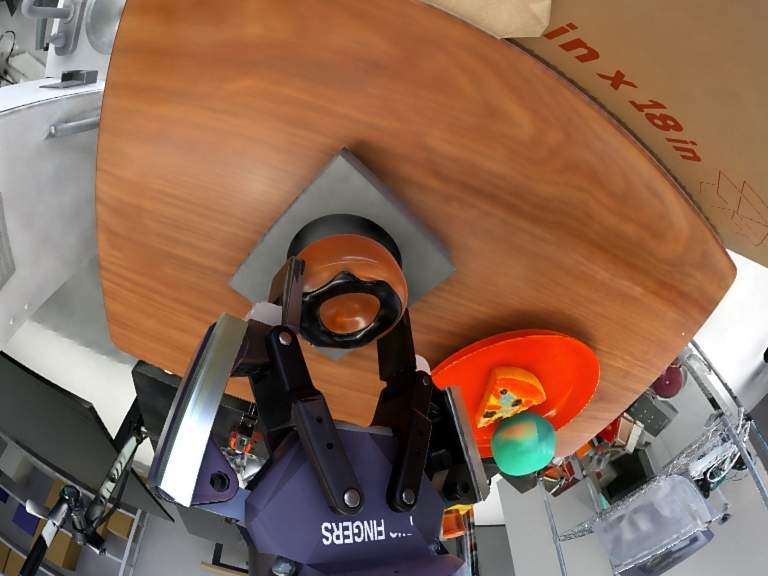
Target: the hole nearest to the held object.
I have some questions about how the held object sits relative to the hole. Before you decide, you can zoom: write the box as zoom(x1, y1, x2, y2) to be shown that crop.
zoom(230, 140, 450, 360)
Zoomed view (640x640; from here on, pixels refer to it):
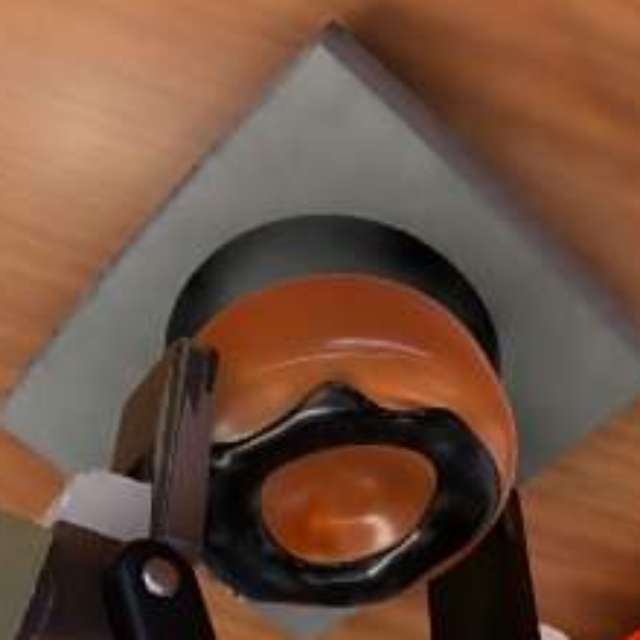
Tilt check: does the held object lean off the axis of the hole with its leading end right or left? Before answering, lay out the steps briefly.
Leading end at [324, 411]
20 mm back along its center line: [342, 485]
If it were straight, that would be at [313, 477]
The difference has a component of 30.5 px right
At about 6.15 px/mm, that's 30.5 / 6.15 = 5.0 mm
Its rear end leans asin(5.0 / 20) = 14° that way, so its leading end points left
=> left
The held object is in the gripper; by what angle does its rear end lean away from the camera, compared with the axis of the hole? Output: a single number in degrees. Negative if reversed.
3
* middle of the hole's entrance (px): [330, 375]
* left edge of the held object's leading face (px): [162, 408]
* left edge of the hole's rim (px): [163, 346]
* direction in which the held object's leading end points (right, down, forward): [-0.24, -0.62, 0.75]
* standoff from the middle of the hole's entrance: 13.1 mm
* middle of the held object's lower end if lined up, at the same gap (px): [323, 411]
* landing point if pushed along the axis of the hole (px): [331, 375]
